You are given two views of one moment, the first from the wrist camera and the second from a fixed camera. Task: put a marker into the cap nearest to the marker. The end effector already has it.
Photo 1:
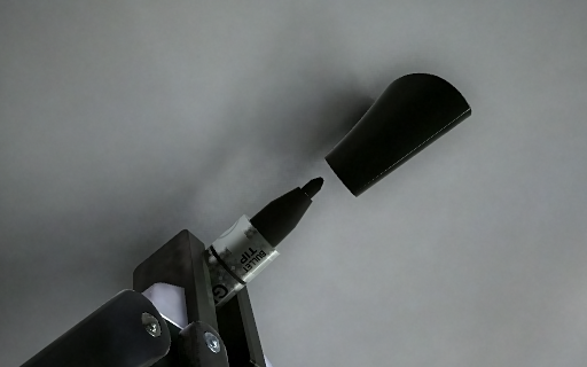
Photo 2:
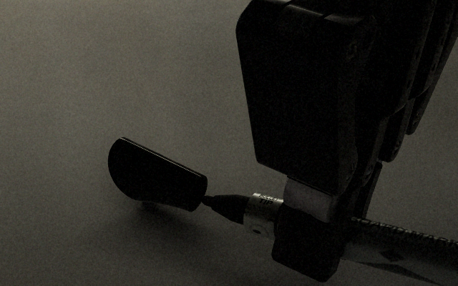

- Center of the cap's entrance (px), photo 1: (340,176)
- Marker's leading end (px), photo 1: (322,178)
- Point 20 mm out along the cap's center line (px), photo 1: (289,218)
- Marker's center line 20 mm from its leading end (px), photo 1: (272,224)
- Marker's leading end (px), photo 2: (200,198)
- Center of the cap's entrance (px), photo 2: (197,193)
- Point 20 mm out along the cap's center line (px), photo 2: (241,212)
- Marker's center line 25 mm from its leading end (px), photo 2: (256,213)
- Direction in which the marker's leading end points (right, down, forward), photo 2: [-0.85, -0.18, 0.49]
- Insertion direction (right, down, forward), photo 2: [-0.86, -0.34, 0.37]
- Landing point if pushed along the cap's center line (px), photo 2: (191,194)
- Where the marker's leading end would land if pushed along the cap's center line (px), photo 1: (333,169)
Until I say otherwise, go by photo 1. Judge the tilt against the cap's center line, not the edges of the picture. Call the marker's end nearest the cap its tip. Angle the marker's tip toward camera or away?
toward
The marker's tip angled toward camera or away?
away
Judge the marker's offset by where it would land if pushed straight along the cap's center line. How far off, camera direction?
4 mm too close to the camera.
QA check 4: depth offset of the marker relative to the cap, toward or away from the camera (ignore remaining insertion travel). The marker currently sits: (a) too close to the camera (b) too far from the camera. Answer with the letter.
a
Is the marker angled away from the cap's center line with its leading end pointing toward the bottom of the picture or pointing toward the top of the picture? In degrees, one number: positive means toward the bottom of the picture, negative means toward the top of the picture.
-4
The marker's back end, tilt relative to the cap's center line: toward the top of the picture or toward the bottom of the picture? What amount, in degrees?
4° down
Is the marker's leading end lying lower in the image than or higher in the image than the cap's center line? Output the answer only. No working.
Higher
